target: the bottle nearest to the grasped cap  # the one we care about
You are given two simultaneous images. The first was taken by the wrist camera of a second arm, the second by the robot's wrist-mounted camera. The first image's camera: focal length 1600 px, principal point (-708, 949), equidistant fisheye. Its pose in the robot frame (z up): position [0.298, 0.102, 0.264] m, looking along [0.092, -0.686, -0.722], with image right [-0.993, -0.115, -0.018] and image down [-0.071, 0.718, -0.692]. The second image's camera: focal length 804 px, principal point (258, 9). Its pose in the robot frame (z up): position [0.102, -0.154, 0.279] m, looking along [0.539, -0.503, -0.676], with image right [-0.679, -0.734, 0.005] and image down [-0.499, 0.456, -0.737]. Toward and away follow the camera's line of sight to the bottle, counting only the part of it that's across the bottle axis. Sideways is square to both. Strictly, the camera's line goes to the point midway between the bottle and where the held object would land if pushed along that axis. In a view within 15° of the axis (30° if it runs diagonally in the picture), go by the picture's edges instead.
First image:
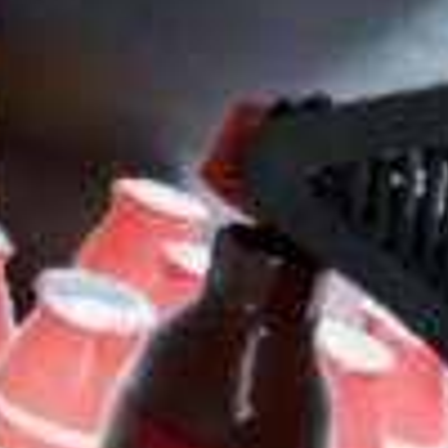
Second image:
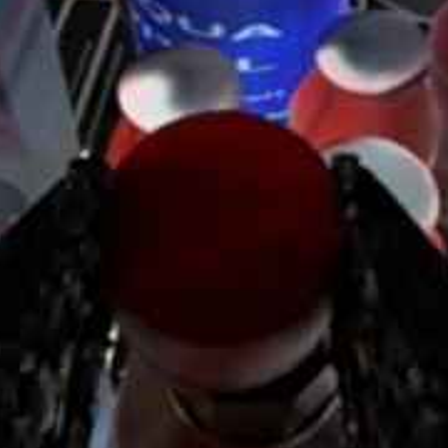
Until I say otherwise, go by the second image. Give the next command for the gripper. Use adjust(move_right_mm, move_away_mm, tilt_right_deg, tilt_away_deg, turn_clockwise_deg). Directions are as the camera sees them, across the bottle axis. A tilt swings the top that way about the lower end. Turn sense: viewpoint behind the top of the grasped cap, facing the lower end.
adjust(3.9, -2.8, -1, 10, 0)
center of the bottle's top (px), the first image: (274, 245)
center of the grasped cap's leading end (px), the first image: (266, 206)
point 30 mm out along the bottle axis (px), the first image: (310, 107)
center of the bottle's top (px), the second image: (253, 313)
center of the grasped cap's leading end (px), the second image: (223, 263)
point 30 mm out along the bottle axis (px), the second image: (253, 181)
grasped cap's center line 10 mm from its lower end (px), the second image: (222, 234)
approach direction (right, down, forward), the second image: [-0.01, 0.74, 0.68]
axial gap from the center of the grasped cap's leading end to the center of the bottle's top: 8.2 mm
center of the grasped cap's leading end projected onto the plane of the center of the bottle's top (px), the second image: (225, 294)
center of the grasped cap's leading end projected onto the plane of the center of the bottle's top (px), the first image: (257, 243)
